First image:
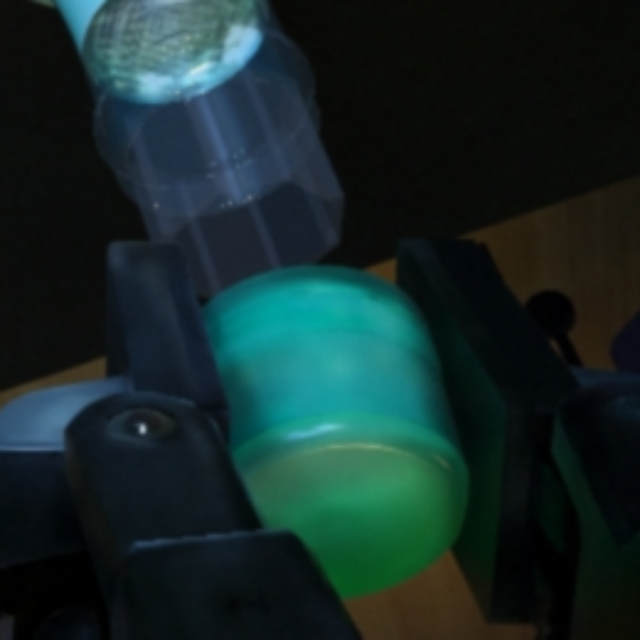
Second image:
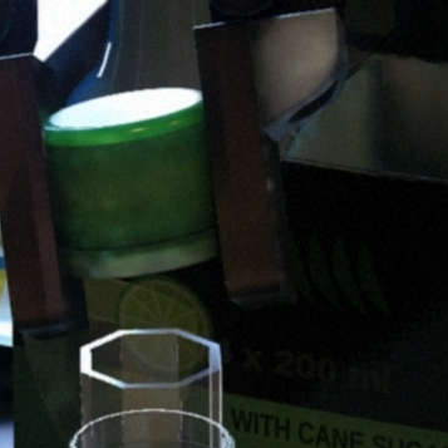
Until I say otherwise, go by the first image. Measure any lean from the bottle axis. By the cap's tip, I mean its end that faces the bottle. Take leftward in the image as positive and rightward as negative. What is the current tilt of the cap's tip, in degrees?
-6°
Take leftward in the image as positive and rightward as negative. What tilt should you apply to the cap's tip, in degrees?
6°
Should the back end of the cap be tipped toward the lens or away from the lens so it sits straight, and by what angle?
Away from the lens, 12°
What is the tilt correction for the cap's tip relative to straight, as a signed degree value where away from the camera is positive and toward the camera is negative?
-12°
